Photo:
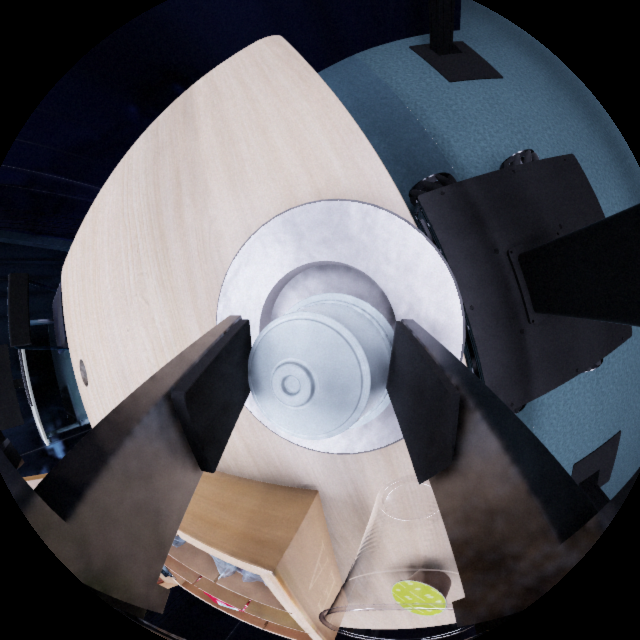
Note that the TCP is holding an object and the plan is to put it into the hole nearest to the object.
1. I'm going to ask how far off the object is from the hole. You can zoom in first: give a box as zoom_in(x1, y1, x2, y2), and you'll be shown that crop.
zoom_in(150, 170, 470, 490)
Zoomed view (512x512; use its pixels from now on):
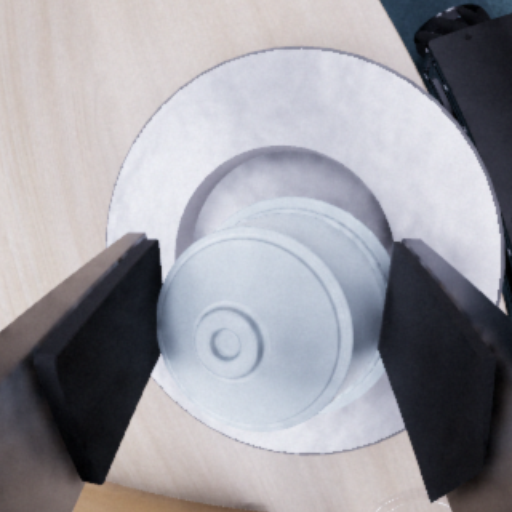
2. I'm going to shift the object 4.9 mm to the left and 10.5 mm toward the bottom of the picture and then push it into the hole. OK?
Not yet. That move goes the wrong way. Swing the object's rear end 5 deg toward the bottom of the picture, pivoting on its leading end. Move the object 4.9 mm to the left and 10.5 mm toward the top of the picture. Then guide it straight in.
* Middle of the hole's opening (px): (275, 263)
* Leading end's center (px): (289, 309)
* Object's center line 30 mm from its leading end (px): (240, 336)
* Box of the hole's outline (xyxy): [174, 145, 395, 373]
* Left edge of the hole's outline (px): (174, 258)
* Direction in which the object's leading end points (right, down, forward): [0.32, 0.01, 0.95]
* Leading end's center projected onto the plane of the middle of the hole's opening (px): (294, 305)
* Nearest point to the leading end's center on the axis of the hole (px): (269, 266)
